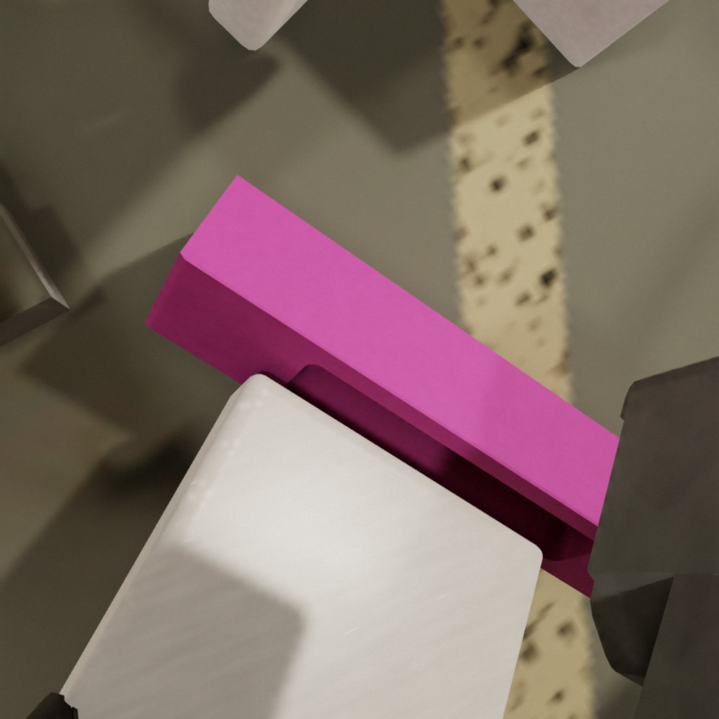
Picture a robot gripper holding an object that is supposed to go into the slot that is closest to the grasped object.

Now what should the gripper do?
Tilt the object's rear end 4.2 degrees closer to the camera, pivoting on its leading end. Shift the object 11.4 mm right and 2.2 mm closer to the camera. Then push it straight in.

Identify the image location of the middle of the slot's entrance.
(443, 471)

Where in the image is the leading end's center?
(393, 470)

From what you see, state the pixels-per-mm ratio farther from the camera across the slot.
2.1

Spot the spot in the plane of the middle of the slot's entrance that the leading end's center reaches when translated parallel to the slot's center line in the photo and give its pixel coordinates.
(397, 460)

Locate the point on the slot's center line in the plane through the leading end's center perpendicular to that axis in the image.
(440, 482)

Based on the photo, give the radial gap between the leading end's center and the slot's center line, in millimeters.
11.6 mm
